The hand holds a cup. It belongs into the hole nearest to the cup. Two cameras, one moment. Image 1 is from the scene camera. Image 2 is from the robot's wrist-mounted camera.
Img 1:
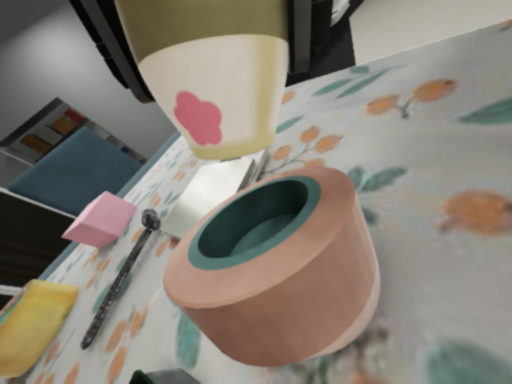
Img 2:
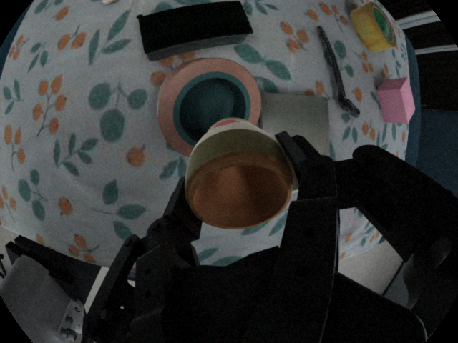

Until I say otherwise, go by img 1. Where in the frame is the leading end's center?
x=235, y=147
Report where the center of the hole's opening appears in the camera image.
x=250, y=210
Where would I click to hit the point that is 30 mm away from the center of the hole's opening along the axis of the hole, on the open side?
x=218, y=156
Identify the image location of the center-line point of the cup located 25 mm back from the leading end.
x=223, y=90
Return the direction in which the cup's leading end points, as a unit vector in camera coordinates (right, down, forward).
[0.15, 0.87, 0.47]
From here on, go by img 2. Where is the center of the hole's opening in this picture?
x=214, y=112
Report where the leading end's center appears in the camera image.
x=232, y=142
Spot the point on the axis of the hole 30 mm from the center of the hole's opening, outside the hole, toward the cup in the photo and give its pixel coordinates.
x=229, y=125
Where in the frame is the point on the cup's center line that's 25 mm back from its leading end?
x=235, y=163
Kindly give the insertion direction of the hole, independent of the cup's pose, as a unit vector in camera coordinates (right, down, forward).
[-0.40, -0.55, 0.73]
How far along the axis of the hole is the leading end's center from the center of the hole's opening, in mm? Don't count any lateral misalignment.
29.7 mm
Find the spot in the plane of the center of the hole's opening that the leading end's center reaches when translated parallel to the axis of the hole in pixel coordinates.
x=217, y=127
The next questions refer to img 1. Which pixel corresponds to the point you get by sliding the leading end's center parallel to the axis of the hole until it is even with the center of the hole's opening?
x=261, y=195
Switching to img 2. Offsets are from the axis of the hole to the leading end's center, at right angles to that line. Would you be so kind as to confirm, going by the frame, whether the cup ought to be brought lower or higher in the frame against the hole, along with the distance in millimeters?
Higher, 14.1 mm
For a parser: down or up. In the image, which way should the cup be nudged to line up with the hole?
up
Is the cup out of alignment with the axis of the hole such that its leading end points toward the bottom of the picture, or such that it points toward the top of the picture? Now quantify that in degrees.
4° up
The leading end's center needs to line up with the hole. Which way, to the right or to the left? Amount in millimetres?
2.5 mm left
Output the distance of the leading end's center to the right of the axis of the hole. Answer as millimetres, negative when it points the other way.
2.5
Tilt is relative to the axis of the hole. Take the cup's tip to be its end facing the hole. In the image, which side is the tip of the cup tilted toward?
Right
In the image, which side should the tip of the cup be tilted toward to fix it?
Left
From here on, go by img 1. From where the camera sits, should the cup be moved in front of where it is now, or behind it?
in front
